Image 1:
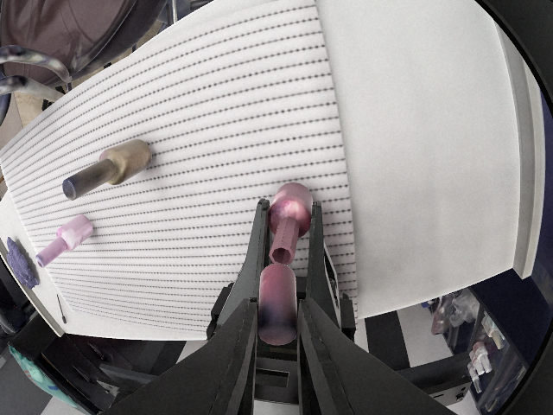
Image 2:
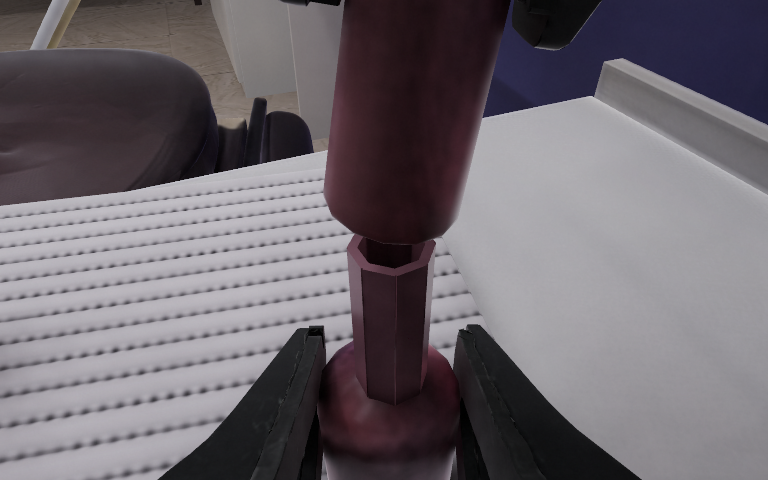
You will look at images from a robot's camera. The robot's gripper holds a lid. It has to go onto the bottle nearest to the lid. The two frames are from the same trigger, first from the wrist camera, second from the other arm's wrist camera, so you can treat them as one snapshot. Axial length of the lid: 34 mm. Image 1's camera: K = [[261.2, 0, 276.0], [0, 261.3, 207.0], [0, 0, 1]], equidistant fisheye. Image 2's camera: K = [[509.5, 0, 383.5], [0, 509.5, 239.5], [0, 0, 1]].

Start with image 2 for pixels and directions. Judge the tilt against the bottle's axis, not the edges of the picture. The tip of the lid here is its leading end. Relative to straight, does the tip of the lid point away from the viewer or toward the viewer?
toward
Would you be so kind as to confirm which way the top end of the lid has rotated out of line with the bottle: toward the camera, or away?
Away
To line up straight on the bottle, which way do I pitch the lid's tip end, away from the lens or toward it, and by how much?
Away from the lens, 2°
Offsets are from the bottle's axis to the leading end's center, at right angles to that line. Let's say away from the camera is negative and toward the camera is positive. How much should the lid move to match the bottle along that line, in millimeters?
-4.8 mm
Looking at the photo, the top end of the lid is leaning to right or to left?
right
